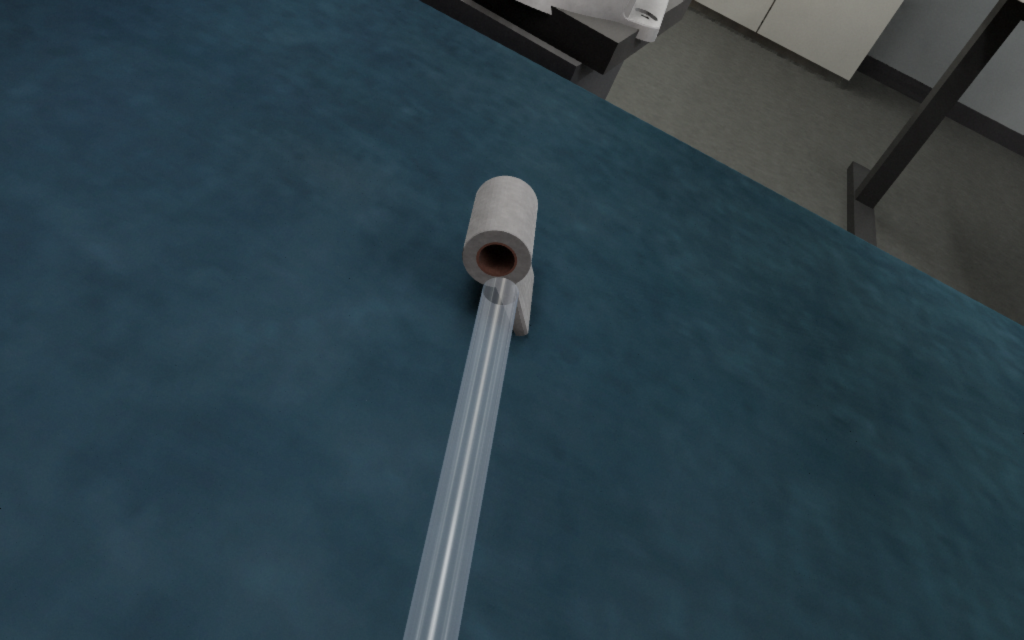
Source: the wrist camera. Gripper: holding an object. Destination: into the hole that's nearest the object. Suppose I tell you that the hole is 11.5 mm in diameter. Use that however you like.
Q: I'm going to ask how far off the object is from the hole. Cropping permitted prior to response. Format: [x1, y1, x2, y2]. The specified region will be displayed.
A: [410, 210, 620, 420]
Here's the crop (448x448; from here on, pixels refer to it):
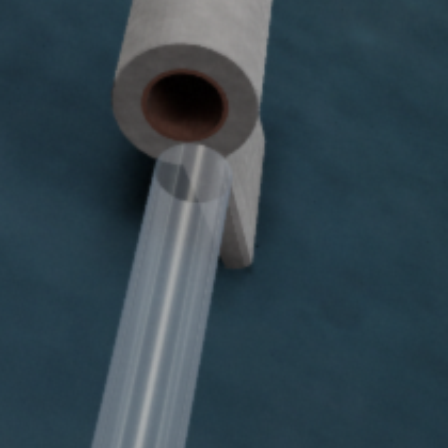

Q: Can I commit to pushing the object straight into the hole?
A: No. Swing the object's tail end 5.3° to the near side, pivoting on its leading end. Shift the object 2.8 mm left and 2.8 mm to the far side. Then guide it straight in.

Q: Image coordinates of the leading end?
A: (193, 173)

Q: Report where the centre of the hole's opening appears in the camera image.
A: (184, 106)

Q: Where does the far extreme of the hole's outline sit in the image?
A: (179, 137)

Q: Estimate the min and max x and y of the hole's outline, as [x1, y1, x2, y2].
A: [146, 73, 223, 137]

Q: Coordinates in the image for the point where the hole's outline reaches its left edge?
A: (146, 99)

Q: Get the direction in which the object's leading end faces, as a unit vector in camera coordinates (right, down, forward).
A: [0.12, -0.68, 0.72]

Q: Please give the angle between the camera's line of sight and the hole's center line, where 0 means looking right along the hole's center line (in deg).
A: 34.5°

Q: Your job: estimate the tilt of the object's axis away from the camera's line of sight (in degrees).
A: 41.9°

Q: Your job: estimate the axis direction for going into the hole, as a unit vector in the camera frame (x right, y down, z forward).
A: [0.08, -0.62, 0.78]
